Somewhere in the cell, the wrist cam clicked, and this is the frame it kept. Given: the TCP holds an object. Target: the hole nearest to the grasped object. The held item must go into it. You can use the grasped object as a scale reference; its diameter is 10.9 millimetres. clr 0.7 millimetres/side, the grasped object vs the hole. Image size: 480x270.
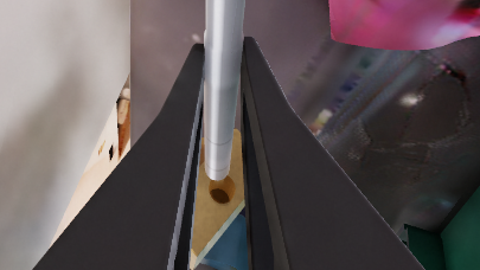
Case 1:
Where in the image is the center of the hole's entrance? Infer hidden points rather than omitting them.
[222, 188]
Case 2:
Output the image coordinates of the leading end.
[217, 167]
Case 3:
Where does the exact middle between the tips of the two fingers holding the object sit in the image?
[223, 54]
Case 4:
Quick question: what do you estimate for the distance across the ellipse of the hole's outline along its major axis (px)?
30
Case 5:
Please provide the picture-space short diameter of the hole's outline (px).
26
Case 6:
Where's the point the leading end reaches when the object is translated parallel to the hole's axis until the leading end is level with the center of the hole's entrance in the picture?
[214, 178]
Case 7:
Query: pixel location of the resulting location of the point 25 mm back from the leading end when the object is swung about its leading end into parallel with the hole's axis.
[222, 146]
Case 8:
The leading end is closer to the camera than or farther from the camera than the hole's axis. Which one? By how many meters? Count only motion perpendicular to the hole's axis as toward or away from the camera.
0.0027 m farther
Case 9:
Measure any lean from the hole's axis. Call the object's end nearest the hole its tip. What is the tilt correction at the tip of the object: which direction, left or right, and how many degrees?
Left, 4°
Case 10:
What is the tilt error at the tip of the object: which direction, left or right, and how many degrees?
Right, 4°
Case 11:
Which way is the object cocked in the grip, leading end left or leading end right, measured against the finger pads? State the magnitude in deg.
0 degrees
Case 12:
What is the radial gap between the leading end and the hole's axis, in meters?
0.0055
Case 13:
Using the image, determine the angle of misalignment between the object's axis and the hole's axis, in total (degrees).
4
